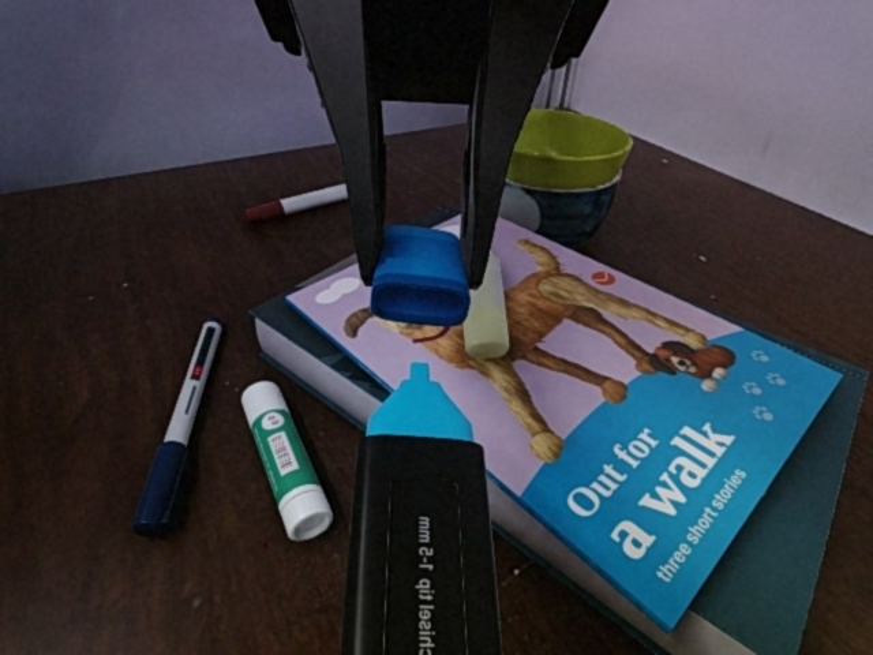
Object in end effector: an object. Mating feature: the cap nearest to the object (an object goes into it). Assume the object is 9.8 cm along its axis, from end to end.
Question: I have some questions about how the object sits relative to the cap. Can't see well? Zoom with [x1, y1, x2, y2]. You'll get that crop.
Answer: [250, 230, 520, 500]
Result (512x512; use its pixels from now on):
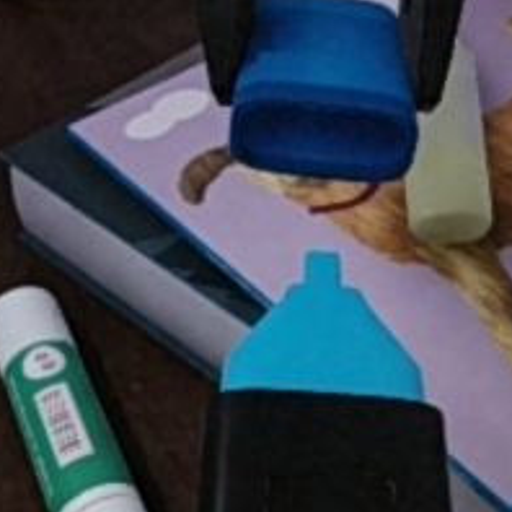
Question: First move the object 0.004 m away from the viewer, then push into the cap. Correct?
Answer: No. That move goes the wrong way. Swing the object's rear end 6° toward the viewer, pivoting on its leading end. Shift the object 0.004 m toward the viewer. Then guide it straight in.
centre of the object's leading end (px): [322, 251]
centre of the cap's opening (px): [323, 142]
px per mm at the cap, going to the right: 7.0
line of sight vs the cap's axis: 38°
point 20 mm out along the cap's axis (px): [322, 239]
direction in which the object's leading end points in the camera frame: [-0.03, -0.72, 0.69]
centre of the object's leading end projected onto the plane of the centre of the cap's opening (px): [322, 166]
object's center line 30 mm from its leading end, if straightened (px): [320, 447]
